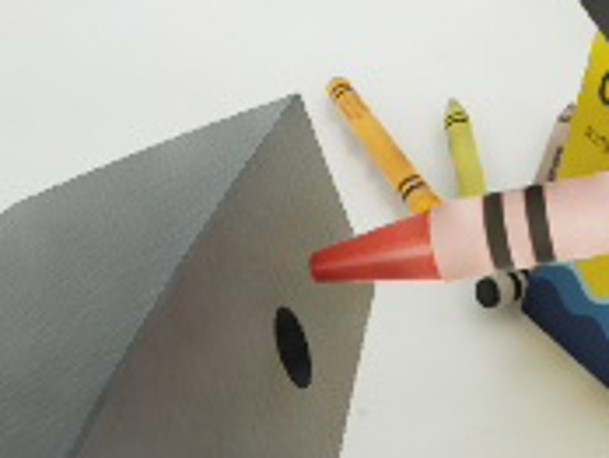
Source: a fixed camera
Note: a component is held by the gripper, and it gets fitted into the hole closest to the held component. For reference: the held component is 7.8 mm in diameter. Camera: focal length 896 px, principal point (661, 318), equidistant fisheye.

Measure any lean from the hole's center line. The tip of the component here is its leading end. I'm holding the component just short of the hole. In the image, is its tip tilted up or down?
Up
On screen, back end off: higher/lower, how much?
Lower, 5°
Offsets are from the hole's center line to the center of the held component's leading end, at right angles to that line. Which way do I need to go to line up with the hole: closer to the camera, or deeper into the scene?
Deeper into the scene.
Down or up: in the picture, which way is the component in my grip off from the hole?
up
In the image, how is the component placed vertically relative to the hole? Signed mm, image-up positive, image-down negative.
+7.3 mm
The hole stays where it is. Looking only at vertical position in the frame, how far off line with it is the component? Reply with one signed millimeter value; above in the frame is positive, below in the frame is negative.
+7.3 mm
